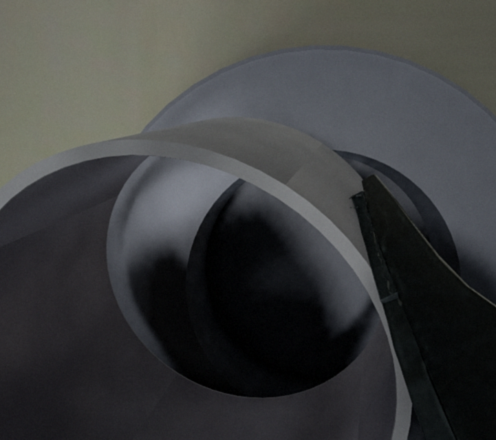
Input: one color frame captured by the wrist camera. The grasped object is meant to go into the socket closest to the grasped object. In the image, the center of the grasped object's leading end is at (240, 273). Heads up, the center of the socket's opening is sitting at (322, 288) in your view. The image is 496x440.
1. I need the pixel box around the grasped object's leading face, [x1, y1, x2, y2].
[99, 117, 397, 404]
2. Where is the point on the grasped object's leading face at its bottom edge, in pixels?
(249, 403)
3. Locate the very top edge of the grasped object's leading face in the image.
(230, 116)
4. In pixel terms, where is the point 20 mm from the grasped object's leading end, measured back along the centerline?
(216, 307)
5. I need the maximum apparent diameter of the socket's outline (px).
275
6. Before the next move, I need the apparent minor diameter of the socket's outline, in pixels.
268
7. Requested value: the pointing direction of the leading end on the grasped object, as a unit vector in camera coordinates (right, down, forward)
[0.17, -0.28, 0.95]
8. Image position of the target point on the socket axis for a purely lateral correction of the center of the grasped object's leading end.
(325, 301)
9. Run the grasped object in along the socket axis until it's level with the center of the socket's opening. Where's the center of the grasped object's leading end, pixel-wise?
(247, 263)
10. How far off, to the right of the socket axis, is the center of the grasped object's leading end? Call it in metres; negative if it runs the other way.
-0.0222
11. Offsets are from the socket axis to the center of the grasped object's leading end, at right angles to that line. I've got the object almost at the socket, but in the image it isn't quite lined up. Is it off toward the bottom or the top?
top
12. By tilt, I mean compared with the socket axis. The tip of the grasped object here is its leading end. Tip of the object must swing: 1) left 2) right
1
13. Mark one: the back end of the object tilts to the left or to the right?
left
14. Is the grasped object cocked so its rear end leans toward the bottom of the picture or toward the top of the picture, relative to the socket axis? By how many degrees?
11 deg down
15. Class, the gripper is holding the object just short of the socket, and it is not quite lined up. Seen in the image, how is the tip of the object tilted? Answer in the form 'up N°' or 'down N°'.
up 11°
